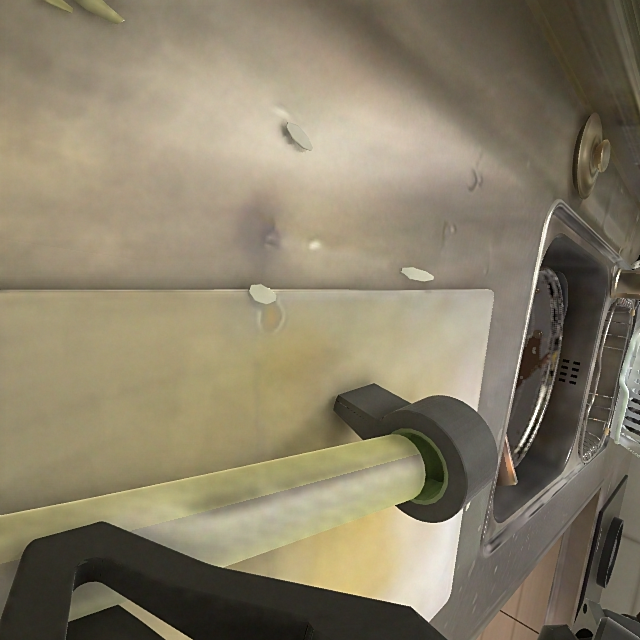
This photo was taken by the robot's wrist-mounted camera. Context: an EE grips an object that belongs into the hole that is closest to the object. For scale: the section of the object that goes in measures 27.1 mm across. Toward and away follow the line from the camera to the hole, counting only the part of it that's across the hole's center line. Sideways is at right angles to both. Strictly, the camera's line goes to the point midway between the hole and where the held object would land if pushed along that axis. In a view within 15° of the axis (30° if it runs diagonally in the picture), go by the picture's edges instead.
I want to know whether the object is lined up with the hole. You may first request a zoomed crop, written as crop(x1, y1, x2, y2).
crop(220, 320, 540, 640)
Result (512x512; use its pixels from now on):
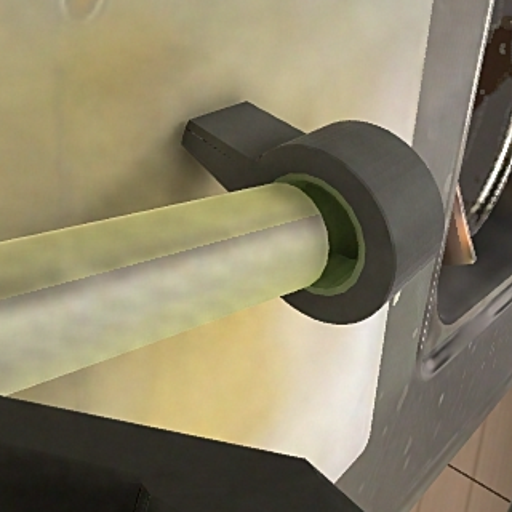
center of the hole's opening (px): [309, 233]
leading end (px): [287, 234]
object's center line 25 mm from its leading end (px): [222, 250]
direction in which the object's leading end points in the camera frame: [0.75, 0.08, 0.66]
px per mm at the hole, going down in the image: 4.1
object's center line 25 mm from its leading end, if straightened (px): [228, 269]
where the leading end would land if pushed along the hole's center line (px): [292, 231]

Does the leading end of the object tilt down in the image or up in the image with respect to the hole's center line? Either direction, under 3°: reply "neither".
down

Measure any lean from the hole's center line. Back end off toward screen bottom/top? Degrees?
Toward screen top, 10.0°

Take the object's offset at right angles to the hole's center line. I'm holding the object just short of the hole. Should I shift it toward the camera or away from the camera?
I should shift it toward the camera.

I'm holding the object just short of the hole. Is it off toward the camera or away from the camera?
It's off away from the camera.
